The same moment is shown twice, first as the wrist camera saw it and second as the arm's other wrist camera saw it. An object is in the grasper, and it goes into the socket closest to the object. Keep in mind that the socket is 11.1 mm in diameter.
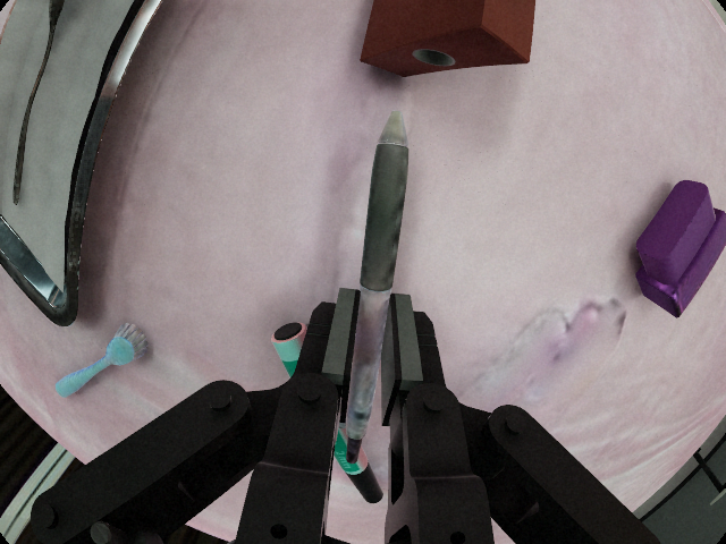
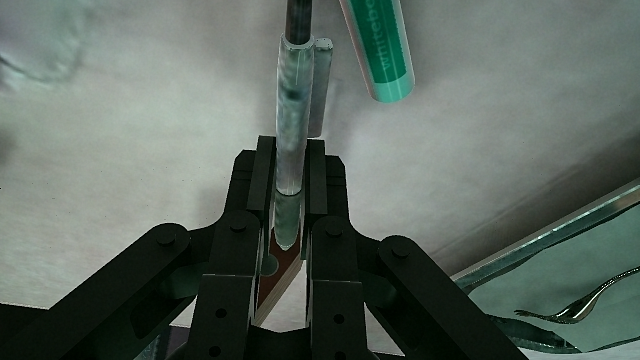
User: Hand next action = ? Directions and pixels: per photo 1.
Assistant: Swing the object's back end 5° left, pivoting on its leading end. Shift the object 7.3 mm right. Then push it straight in.
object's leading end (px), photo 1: (396, 111)
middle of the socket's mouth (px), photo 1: (433, 57)
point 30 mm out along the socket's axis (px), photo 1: (414, 152)
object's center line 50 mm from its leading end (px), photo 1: (377, 276)
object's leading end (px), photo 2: (285, 247)
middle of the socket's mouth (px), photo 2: (265, 264)
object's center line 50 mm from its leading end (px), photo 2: (288, 188)
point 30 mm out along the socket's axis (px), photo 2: (271, 235)
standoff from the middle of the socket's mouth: 19.1 mm
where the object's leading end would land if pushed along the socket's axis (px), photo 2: (280, 265)
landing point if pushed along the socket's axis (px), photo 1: (408, 52)
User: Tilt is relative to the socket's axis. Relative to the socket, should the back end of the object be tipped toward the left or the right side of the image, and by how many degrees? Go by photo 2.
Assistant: Toward the right side, 5 degrees
